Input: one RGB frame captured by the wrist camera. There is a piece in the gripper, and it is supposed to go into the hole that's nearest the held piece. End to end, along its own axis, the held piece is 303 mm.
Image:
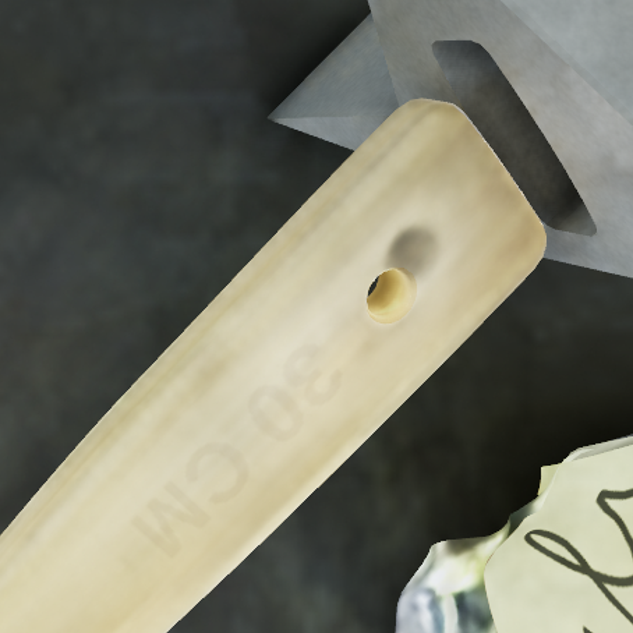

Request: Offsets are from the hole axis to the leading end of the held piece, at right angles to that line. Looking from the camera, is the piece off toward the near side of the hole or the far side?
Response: Far side

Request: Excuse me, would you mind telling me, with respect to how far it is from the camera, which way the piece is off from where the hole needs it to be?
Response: Too far from the camera

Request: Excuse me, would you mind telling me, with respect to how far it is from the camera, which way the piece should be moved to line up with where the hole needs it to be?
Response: Nearer the camera

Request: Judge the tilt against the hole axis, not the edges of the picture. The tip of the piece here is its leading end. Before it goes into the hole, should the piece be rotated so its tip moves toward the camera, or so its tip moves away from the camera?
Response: It should be rotated so its tip moves away from the camera.

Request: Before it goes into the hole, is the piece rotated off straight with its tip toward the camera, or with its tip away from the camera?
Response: It's rotated with its tip toward the camera.

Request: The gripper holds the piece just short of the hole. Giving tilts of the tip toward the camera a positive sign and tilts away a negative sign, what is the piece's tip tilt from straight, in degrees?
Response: +4°
